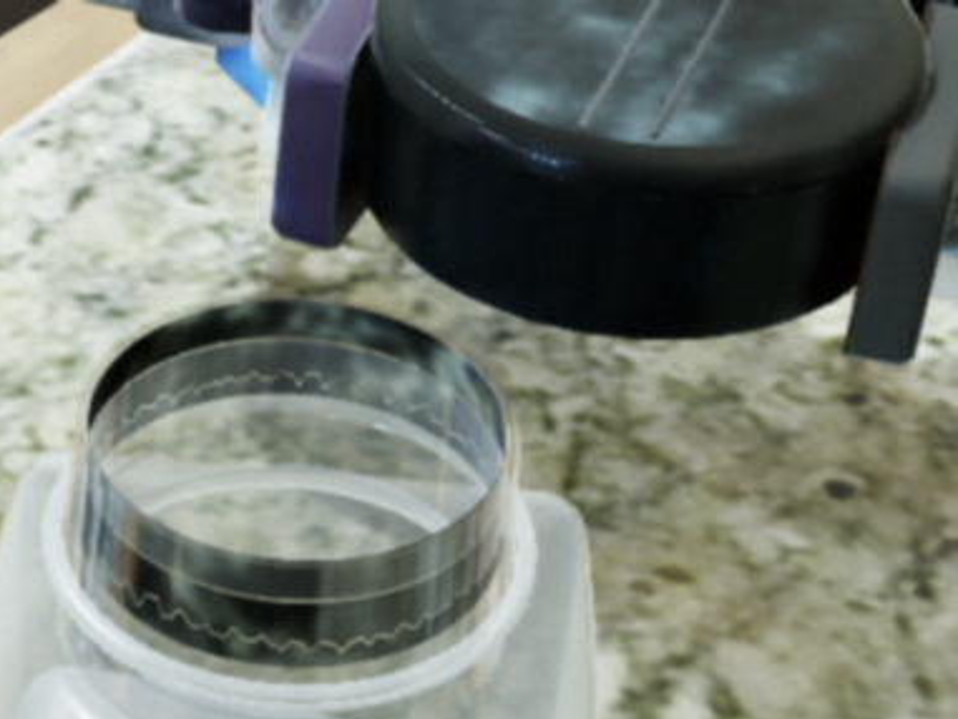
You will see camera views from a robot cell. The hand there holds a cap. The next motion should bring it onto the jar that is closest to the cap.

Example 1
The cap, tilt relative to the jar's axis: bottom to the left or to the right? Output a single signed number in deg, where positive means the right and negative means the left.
0

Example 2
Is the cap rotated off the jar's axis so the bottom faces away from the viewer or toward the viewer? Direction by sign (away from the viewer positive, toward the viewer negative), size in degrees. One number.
-1

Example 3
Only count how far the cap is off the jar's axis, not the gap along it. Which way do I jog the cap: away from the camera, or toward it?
toward

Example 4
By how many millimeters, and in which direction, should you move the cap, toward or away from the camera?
5.4 mm toward the camera

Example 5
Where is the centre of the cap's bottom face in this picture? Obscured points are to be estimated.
(626, 187)

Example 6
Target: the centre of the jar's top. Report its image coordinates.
(297, 423)

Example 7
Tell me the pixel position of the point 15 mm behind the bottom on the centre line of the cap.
(644, 59)

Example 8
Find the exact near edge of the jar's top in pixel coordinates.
(272, 568)

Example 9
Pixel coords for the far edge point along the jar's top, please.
(319, 293)

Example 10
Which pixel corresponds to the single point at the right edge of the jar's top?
(522, 446)

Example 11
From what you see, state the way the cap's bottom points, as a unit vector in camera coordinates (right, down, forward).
[-0.01, 0.76, 0.65]

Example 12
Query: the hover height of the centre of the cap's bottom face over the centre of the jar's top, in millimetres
30.8 mm

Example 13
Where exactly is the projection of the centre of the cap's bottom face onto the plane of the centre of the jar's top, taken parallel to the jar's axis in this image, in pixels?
(590, 423)

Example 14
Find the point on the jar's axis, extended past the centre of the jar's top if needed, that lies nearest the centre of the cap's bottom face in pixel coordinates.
(313, 186)
